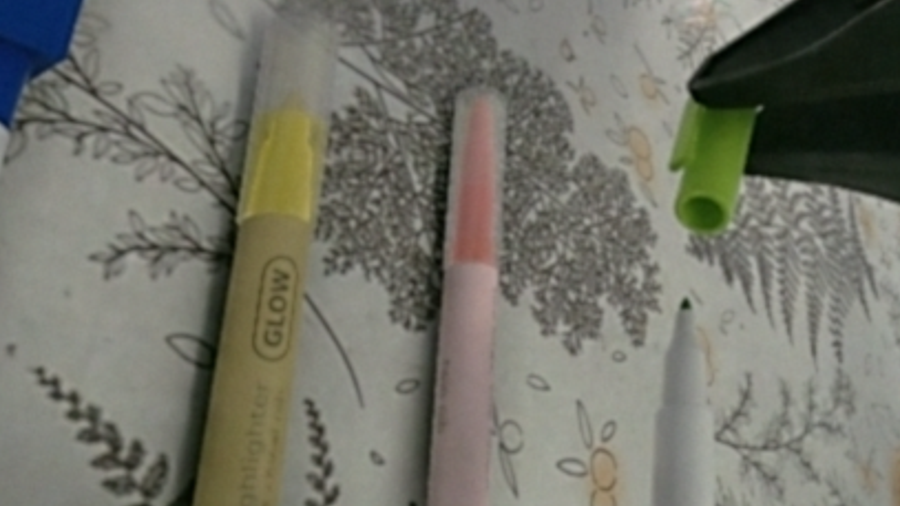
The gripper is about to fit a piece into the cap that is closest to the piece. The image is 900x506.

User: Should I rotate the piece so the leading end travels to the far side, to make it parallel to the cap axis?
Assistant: Yes
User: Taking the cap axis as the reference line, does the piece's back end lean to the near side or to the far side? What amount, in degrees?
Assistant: 8° to the far side
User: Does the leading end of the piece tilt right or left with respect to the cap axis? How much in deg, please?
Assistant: 11° left
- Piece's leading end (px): [685, 297]
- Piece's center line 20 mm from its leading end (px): [684, 397]
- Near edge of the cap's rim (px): [706, 197]
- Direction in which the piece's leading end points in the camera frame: [0.04, -0.71, 0.70]
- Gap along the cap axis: 11 mm
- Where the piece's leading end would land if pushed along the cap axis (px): [696, 254]
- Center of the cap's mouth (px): [702, 213]
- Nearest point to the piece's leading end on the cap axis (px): [691, 255]
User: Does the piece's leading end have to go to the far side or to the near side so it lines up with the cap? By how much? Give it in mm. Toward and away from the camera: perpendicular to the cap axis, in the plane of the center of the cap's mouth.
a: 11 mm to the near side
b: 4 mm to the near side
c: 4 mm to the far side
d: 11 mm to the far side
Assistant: a
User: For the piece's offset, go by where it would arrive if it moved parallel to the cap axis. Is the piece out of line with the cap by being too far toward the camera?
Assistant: No
